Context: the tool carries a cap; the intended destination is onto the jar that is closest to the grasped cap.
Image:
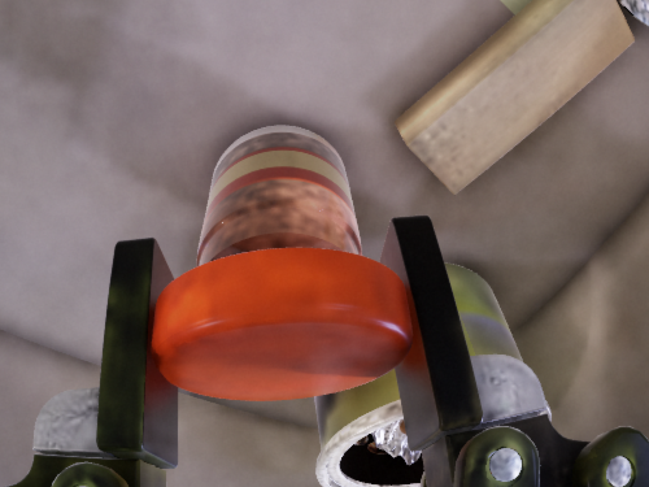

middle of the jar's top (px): (279, 298)
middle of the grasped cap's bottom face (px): (280, 313)
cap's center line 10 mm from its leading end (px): (284, 368)
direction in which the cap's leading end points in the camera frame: [-0.04, -0.81, 0.59]
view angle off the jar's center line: 47°
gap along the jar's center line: 22 mm
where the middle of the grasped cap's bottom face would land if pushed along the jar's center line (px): (276, 232)
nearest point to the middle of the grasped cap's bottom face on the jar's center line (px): (283, 377)
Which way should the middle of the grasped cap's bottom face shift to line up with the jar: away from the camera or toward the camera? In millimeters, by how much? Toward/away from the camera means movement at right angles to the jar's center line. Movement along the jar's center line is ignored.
20 mm away
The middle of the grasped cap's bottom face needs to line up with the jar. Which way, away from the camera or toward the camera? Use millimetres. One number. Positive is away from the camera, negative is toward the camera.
20
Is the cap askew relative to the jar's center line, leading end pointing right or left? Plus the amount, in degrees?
1° left
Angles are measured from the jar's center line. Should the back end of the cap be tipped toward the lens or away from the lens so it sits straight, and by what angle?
Toward the lens, 17°
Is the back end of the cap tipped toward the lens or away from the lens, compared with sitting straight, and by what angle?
Away from the lens, 17°
